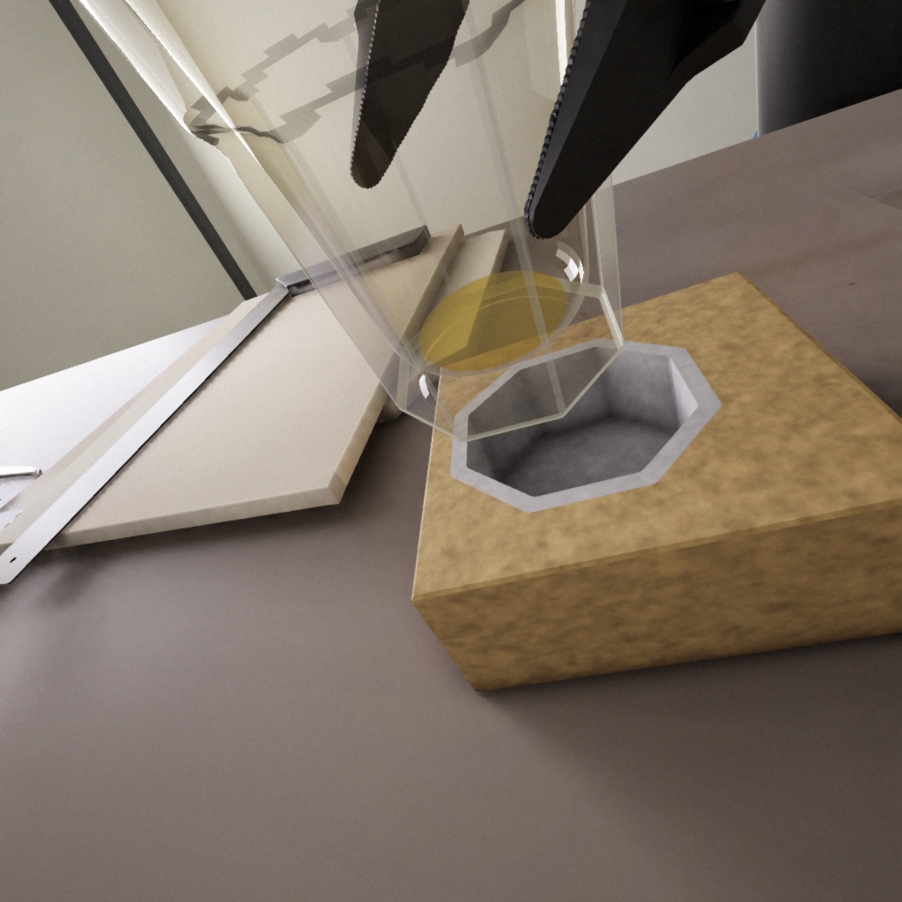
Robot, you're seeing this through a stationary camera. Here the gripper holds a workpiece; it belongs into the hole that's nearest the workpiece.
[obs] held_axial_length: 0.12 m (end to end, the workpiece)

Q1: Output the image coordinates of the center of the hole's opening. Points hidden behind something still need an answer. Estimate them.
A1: [569, 411]
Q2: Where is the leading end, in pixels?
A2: [503, 353]
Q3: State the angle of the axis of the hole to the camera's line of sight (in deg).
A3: 54.6°
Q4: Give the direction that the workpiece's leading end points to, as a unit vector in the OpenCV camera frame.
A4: [0.34, 0.62, 0.71]
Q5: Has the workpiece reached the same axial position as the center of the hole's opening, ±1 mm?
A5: No
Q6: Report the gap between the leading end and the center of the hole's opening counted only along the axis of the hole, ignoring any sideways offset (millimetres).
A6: 23.7 mm
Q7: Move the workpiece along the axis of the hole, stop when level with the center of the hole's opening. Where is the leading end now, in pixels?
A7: [527, 420]
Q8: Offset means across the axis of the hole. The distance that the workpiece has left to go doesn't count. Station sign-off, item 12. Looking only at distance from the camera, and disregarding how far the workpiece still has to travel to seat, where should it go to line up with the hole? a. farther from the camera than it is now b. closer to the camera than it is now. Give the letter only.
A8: b
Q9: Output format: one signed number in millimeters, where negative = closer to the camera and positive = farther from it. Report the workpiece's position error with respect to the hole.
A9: 2.1
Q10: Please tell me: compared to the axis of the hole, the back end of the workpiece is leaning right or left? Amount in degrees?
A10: Right, 0.7°
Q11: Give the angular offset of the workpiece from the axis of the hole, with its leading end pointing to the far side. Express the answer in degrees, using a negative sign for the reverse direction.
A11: 10.8
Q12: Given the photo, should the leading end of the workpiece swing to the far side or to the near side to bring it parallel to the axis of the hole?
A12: Near side
